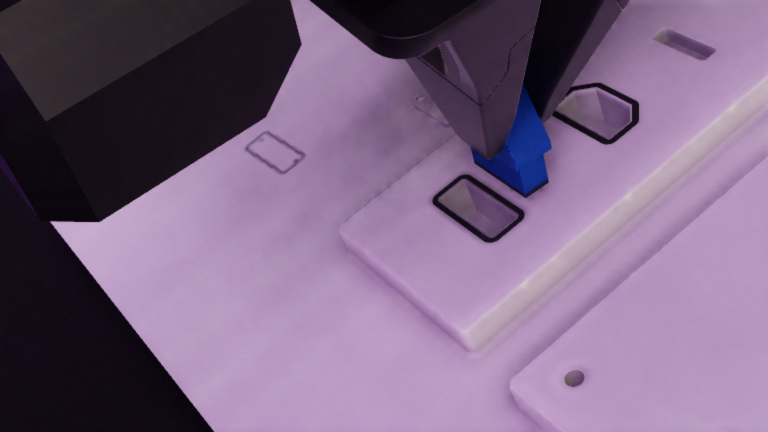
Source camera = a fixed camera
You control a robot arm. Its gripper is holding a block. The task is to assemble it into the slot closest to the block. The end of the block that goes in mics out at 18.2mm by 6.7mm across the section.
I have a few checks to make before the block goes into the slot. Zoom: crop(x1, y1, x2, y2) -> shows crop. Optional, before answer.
crop(350, 50, 640, 340)
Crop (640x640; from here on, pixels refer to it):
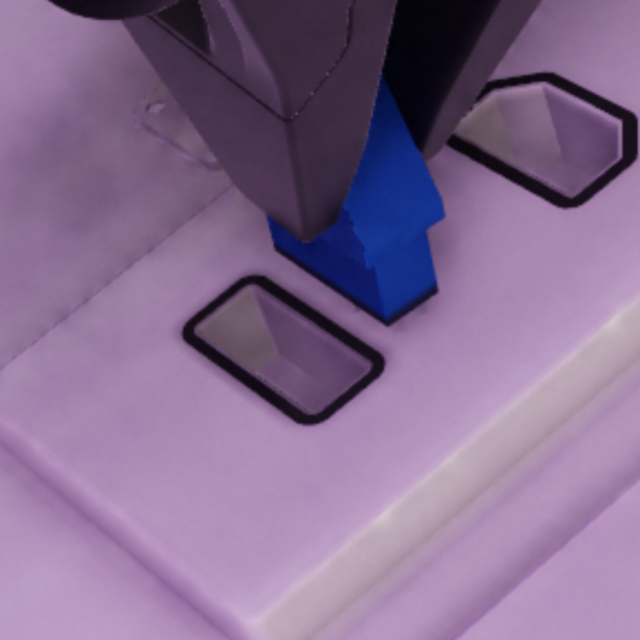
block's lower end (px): x=355, y=270
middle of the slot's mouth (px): x=280, y=347
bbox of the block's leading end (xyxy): [274, 216, 439, 327]
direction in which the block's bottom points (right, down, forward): [0.25, 0.72, 0.65]
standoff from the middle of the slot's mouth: 2.9 mm
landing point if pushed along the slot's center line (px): x=362, y=290
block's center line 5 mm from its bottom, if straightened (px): x=342, y=235

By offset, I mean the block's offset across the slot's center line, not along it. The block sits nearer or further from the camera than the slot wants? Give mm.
Further, 3.4 mm.

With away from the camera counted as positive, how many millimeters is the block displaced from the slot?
3.4 mm

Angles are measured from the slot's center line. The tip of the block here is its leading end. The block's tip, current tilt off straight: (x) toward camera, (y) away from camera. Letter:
x

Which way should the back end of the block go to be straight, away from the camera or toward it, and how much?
Toward the camera, 2 degrees.

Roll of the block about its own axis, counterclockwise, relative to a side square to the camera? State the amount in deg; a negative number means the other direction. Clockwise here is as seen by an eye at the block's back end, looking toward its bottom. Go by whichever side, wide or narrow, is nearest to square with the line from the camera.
31

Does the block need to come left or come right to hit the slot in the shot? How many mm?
Left, 9.8 mm

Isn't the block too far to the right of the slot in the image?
Yes

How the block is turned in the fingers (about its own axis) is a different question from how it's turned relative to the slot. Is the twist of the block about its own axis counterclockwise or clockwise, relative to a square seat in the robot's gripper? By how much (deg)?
clockwise, 1°

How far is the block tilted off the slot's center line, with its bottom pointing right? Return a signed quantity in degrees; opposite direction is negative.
-6

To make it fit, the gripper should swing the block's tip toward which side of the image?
Right
